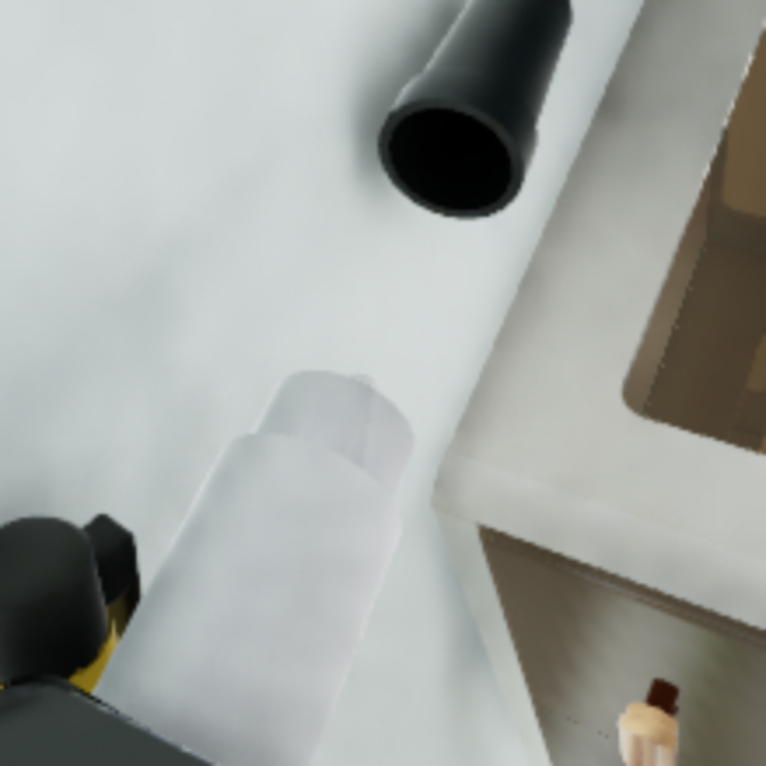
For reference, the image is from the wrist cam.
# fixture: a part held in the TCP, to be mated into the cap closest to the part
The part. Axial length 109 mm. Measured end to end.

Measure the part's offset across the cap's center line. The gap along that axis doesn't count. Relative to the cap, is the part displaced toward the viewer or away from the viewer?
Toward the viewer

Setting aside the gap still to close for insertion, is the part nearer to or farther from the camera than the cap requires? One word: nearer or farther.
nearer

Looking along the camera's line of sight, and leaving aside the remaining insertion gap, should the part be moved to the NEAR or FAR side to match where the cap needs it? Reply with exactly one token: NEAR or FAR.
FAR

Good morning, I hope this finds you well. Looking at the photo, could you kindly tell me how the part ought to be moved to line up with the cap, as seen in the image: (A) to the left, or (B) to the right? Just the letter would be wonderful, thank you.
A

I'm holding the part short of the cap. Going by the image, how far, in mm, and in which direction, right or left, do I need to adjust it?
2 mm, left
